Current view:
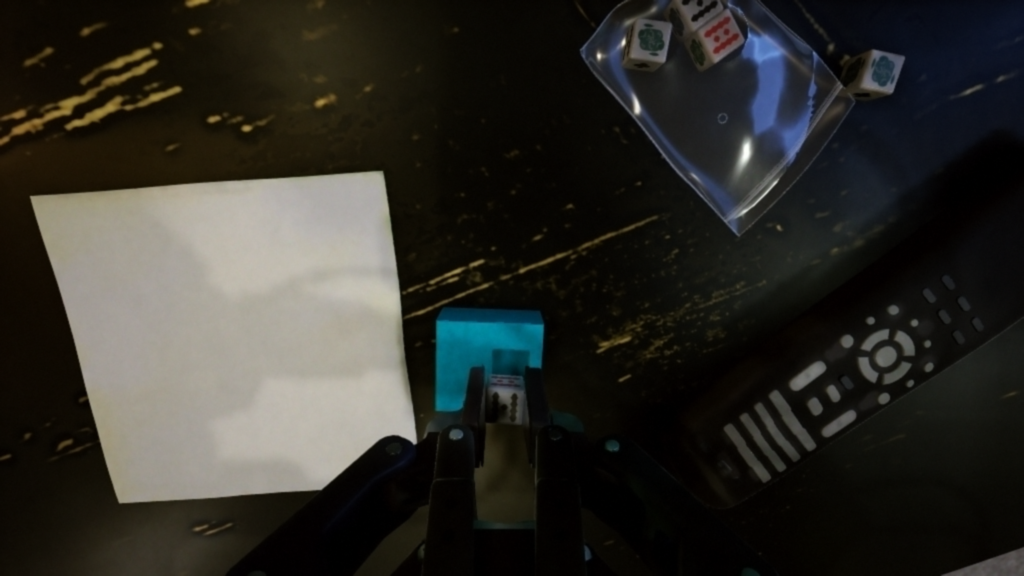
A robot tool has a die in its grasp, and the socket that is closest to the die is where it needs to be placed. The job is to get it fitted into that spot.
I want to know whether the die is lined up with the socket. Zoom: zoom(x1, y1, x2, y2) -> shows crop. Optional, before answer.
zoom(450, 320, 560, 430)
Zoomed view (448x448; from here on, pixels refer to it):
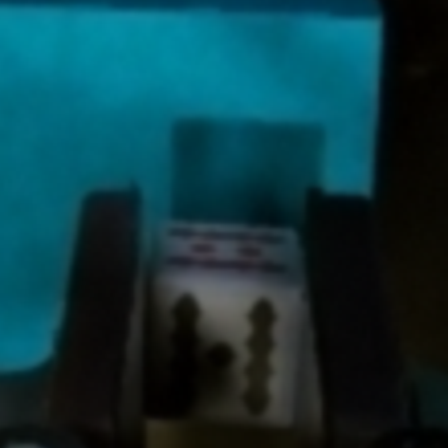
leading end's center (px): (221, 289)
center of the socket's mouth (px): (246, 193)
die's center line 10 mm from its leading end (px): (220, 330)
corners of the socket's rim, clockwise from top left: (170, 116), (327, 122), (320, 268), (165, 263)
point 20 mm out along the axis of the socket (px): (248, 265)
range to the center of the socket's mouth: 21.1 cm
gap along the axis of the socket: 12.1 mm
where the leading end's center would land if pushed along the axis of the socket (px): (221, 244)
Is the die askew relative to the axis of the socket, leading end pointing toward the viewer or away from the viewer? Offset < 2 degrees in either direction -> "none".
none
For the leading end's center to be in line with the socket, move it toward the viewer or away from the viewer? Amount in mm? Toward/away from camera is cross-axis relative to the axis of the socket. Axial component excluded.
6.2 mm toward
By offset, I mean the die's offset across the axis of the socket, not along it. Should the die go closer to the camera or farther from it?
Closer
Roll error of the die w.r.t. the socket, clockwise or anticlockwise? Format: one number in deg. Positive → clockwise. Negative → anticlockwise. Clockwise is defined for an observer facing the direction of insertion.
2
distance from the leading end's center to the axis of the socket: 6.9 mm
